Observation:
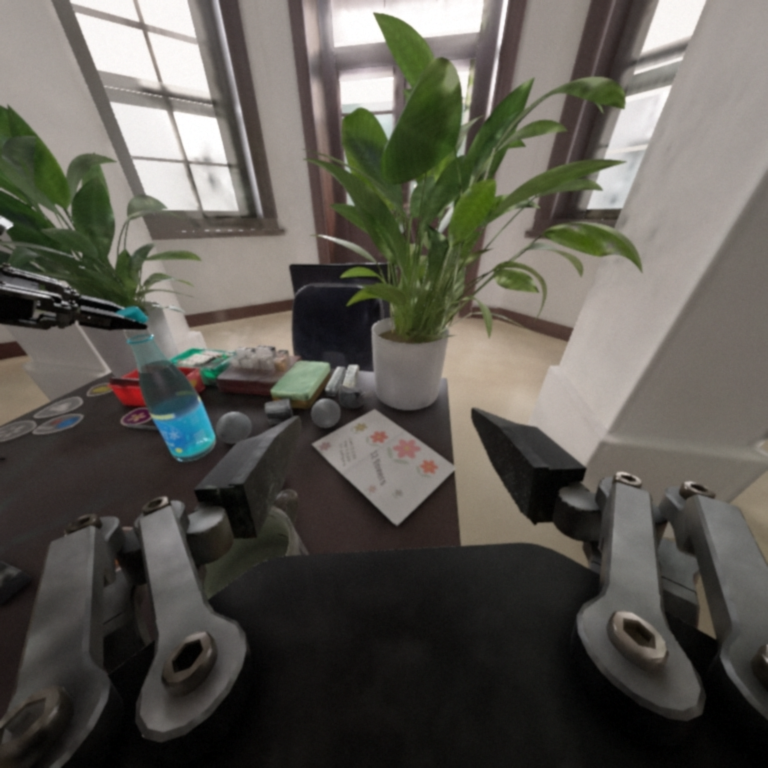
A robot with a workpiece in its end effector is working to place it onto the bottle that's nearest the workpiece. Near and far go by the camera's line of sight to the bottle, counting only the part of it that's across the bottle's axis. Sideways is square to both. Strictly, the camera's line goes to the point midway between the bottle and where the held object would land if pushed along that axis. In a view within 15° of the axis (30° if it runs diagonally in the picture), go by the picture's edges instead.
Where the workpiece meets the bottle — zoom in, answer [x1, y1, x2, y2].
[80, 270, 180, 370]
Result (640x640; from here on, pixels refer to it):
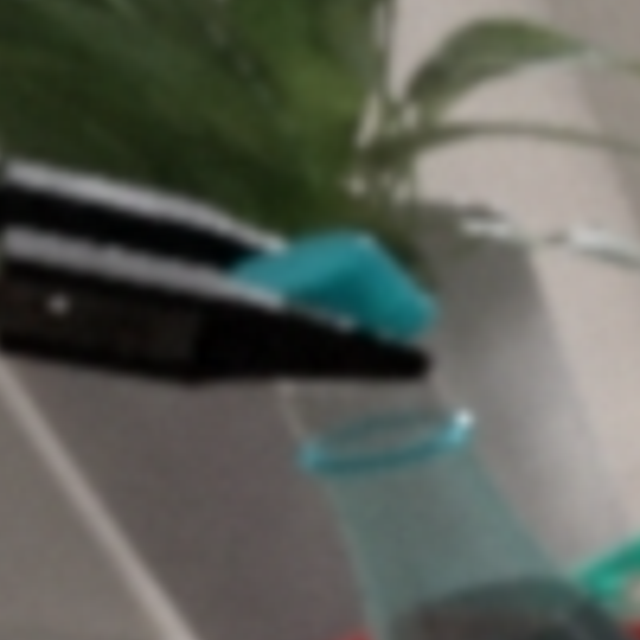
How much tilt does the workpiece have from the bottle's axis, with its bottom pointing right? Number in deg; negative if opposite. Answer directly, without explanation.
13.3
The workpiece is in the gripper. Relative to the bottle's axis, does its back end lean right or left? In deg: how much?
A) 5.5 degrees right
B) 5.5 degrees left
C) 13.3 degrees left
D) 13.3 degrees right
C
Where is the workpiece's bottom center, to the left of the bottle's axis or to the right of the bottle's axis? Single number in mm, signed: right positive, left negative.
3
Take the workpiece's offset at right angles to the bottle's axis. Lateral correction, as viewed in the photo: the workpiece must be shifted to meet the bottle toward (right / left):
Left
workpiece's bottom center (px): (353,341)
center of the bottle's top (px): (350,371)
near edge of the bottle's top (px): (358,386)
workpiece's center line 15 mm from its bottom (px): (296,277)
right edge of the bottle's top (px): (422,357)
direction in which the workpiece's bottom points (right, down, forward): [0.11, 0.70, 0.70]
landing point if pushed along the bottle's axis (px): (367,368)
